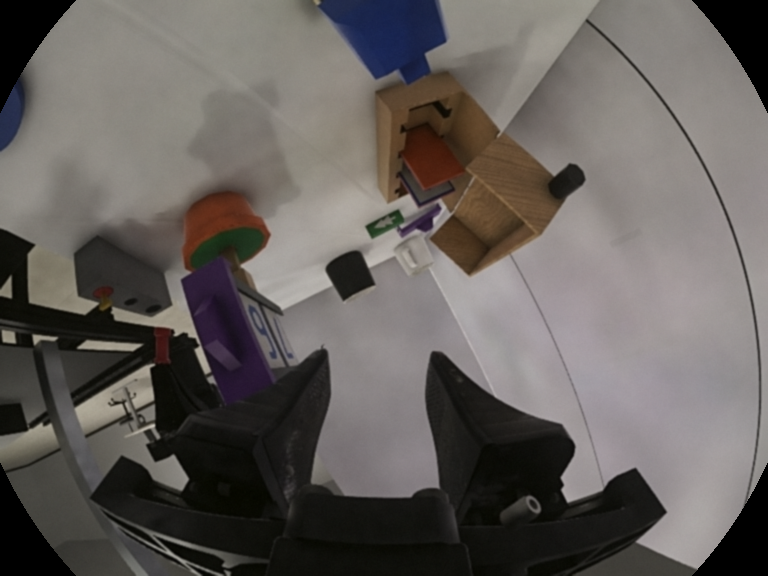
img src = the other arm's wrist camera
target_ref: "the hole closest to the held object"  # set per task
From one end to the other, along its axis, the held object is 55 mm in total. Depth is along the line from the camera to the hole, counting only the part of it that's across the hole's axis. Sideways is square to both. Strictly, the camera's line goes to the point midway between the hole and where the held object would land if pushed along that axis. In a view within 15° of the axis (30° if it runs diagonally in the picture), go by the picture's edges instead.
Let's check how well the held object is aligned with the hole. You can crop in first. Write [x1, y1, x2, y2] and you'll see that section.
[100, 280, 210, 390]
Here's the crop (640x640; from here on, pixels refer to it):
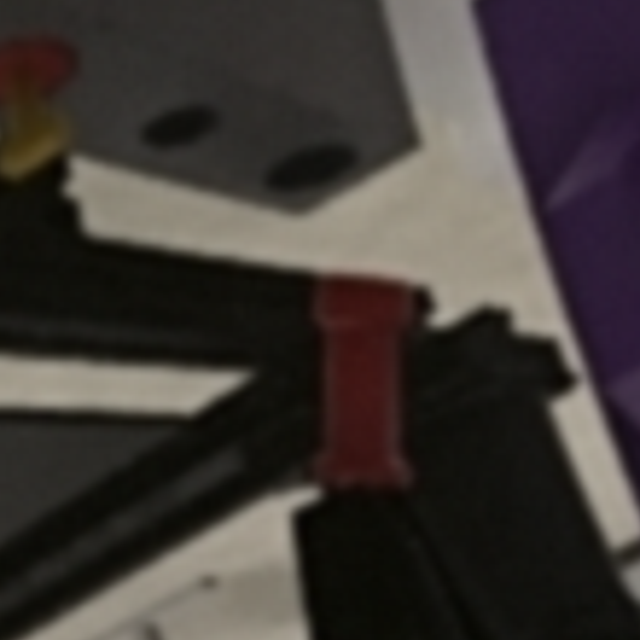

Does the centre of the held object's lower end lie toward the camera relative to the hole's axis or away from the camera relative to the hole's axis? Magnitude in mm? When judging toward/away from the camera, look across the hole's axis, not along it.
Hard to tell from this view: probably between 7 mm toward and 7 mm away. A closer look or another angle would help.

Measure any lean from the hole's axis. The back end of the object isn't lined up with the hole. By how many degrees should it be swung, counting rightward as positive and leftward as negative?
+22.0°

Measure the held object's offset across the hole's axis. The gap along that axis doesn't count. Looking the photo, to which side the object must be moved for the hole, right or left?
Left

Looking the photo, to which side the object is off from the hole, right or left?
Right
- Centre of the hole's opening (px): (312, 168)
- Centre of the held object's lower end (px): (365, 276)
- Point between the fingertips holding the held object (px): (350, 496)
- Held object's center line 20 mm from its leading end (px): (362, 378)
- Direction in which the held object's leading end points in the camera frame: [-0.04, -0.98, 0.20]
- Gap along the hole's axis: 24 mm
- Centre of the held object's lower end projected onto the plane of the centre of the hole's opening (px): (332, 166)
